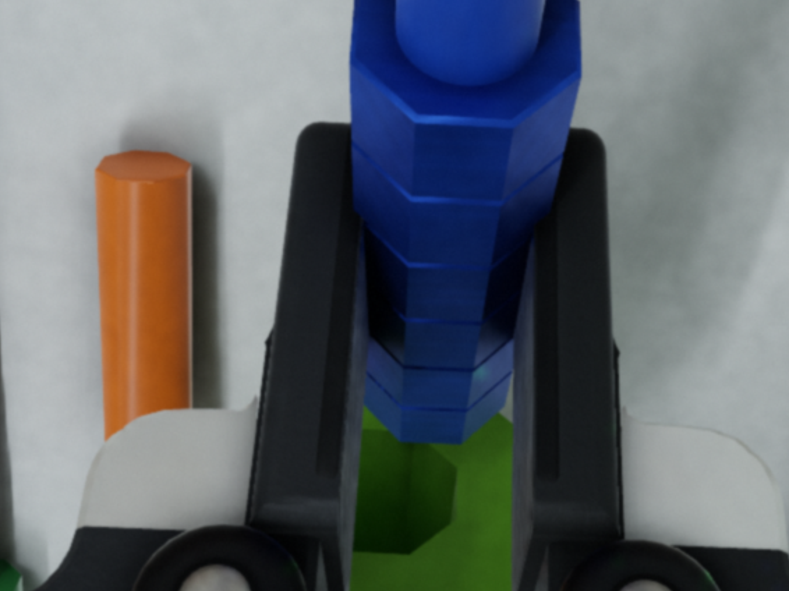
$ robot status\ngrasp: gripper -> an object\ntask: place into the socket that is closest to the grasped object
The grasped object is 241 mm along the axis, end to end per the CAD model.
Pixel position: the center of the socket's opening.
(380, 488)
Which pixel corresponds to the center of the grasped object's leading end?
(432, 377)
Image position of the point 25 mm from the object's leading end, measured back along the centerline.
(443, 269)
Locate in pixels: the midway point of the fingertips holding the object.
(448, 190)
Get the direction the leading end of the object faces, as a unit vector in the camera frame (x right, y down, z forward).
[-0.07, 0.46, 0.89]
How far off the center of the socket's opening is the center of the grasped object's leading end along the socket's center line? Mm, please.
20.7 mm
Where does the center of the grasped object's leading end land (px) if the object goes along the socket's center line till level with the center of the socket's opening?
(421, 491)
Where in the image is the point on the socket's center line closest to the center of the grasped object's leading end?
(387, 373)
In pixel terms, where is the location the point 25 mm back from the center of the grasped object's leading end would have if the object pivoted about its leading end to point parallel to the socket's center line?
(450, 203)
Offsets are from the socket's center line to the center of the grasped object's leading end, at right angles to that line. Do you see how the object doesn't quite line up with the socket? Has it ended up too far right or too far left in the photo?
It's ended up too far right.
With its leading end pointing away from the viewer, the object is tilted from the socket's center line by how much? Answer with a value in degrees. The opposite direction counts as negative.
19
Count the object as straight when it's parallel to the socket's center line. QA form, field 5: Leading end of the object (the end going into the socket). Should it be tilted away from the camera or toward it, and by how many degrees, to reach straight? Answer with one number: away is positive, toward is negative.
-19°
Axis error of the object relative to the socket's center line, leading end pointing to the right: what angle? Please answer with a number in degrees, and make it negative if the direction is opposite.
1
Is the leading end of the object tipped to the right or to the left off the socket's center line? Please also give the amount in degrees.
1° right
